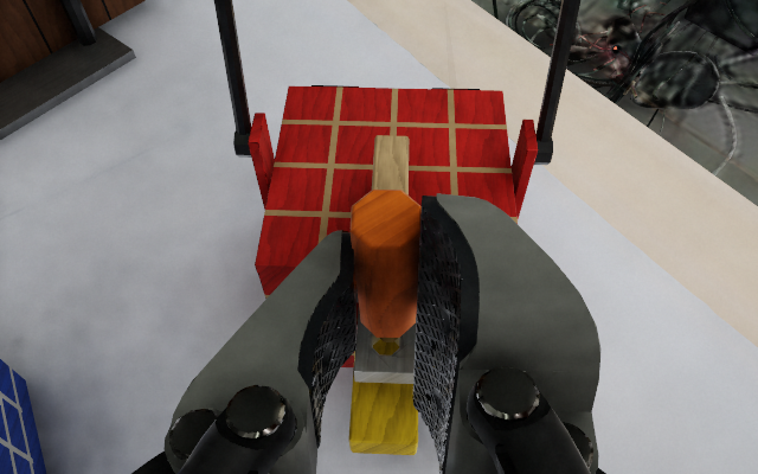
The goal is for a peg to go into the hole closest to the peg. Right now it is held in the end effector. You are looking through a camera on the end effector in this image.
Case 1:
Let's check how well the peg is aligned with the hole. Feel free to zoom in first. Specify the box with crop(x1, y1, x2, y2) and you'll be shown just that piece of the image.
crop(300, 260, 420, 380)
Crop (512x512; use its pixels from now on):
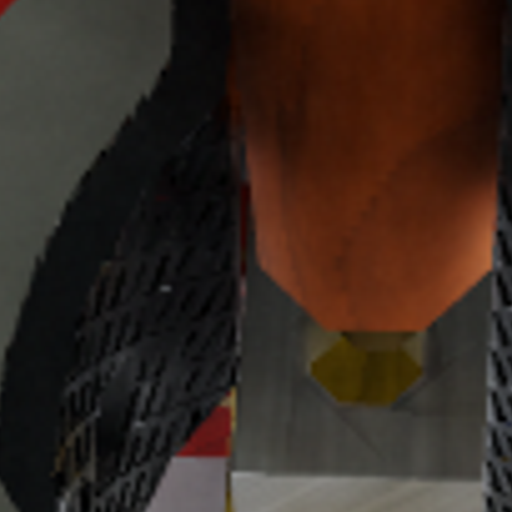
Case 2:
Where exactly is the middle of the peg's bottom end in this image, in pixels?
(378, 326)
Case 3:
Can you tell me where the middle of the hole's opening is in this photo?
(366, 344)
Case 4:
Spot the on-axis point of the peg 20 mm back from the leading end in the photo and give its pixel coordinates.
(375, 193)
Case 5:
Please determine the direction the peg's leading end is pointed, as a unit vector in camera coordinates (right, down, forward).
[0.02, 0.51, 0.86]
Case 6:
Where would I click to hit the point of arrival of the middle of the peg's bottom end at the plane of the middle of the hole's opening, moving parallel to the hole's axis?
(378, 343)
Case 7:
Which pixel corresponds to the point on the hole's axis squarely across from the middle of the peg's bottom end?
(366, 327)
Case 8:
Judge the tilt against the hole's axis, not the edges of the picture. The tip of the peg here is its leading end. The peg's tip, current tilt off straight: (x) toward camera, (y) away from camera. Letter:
y
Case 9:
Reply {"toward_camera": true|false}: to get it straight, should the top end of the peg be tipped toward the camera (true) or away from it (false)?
{"toward_camera": false}
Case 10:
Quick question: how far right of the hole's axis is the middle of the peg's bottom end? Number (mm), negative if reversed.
1
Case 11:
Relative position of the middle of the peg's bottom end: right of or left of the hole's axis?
right
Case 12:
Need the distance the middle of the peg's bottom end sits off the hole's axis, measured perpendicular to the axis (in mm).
1
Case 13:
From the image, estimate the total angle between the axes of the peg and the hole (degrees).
5
